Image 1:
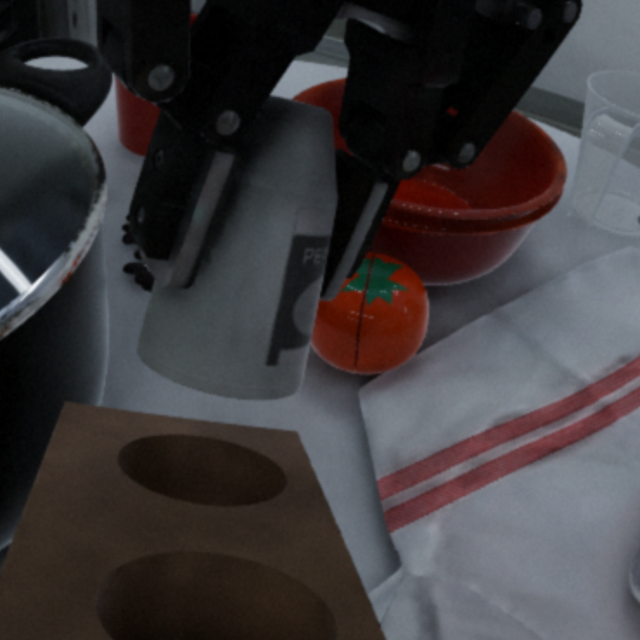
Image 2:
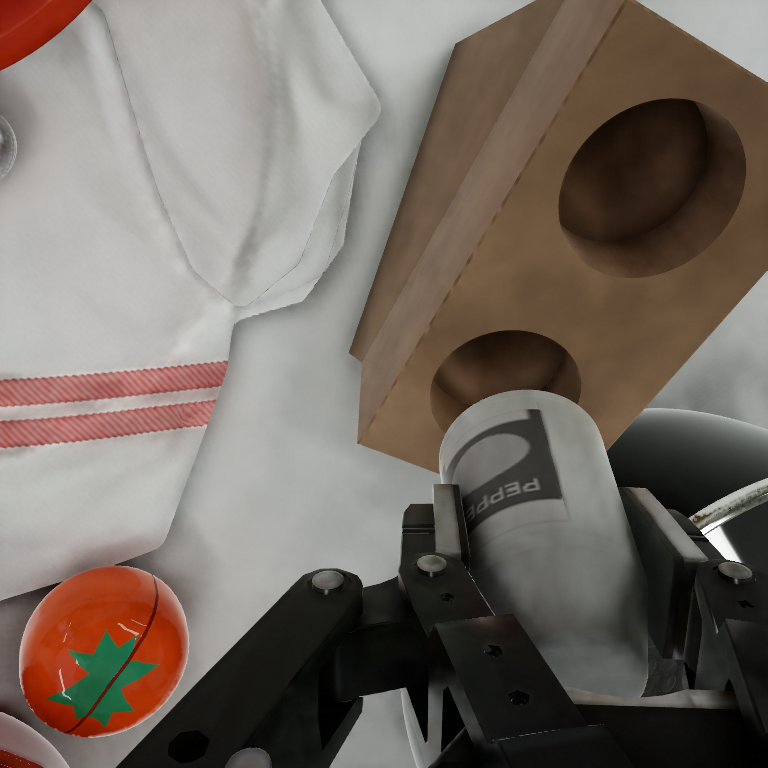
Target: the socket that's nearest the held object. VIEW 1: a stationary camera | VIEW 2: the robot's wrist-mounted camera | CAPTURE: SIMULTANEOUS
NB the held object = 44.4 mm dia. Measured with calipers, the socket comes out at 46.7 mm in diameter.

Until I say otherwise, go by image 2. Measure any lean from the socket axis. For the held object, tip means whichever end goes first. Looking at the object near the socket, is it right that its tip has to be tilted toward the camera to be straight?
Yes

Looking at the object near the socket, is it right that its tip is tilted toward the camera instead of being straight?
No
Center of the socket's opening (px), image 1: [202, 467]
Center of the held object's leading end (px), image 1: [219, 365]
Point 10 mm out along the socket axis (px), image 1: [208, 433]
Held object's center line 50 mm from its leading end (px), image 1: [262, 180]
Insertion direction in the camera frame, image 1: [-0.14, 0.98, 0.12]
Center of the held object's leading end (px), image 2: [519, 458]
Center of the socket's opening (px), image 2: [504, 395]
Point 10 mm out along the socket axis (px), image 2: [509, 414]
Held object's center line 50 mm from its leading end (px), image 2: [552, 601]
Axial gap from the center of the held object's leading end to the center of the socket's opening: 29.4 mm
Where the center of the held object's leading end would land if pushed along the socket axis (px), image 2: [504, 395]
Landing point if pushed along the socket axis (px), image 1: [202, 467]
